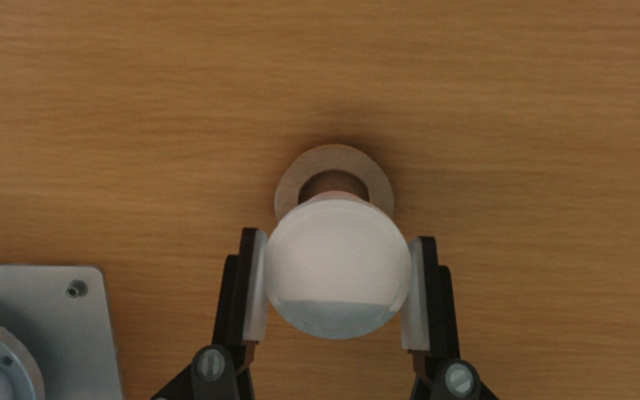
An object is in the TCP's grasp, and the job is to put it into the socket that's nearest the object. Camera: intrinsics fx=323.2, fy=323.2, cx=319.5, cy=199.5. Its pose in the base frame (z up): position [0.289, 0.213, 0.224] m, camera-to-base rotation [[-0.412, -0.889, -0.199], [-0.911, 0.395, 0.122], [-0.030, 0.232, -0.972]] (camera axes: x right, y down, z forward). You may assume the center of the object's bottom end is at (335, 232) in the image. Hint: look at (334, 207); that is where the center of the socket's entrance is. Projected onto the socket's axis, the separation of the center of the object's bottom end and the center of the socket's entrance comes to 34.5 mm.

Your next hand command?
Move the object 4 mm nearer to the camera. Then guide it straight in.
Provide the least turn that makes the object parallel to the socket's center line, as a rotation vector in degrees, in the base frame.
[0, -2, 0]
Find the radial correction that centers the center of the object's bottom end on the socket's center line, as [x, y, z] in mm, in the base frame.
[4.1, -1.4, 0.0]
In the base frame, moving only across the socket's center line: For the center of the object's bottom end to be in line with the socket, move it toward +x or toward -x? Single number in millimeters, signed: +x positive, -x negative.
4
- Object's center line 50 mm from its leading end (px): (336, 272)
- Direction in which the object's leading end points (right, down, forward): [0.04, -0.21, 0.98]
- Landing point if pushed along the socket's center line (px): (334, 214)
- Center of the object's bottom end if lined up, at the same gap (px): (334, 224)
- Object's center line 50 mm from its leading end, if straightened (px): (337, 275)
